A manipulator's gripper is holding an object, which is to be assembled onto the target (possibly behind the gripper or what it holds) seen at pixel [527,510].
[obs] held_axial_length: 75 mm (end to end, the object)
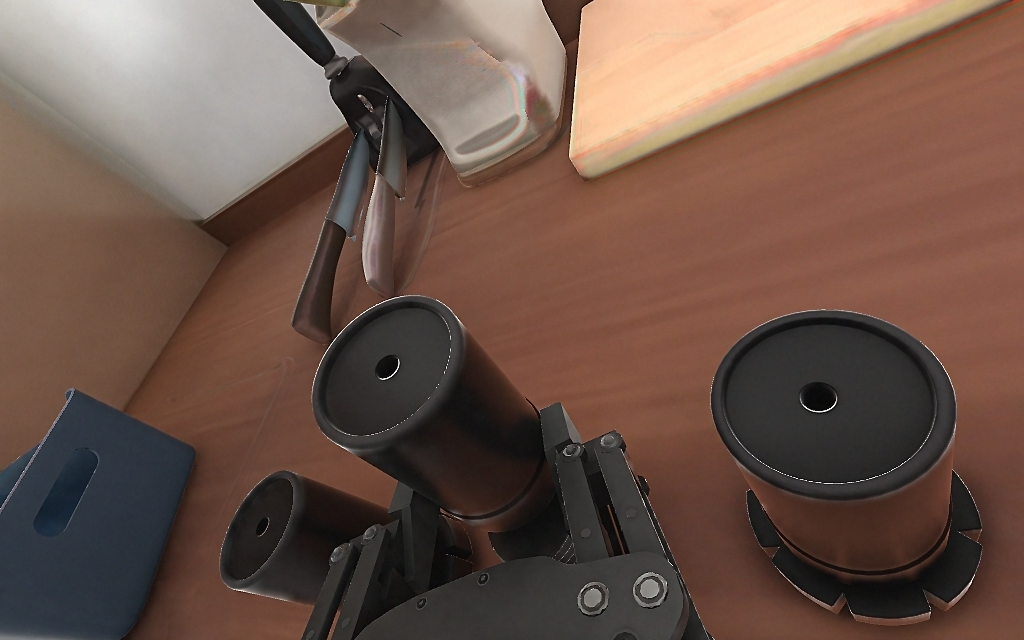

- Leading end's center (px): (503, 466)
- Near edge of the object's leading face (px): (554, 496)
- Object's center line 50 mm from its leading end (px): (434, 407)
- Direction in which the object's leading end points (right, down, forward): [0.36, 0.55, 0.75]
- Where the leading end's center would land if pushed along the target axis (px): (519, 476)
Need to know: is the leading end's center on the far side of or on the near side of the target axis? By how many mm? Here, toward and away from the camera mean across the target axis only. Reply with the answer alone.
Far side, 9.9 mm
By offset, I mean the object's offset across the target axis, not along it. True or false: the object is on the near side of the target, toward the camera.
False
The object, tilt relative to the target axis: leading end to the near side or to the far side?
Far side
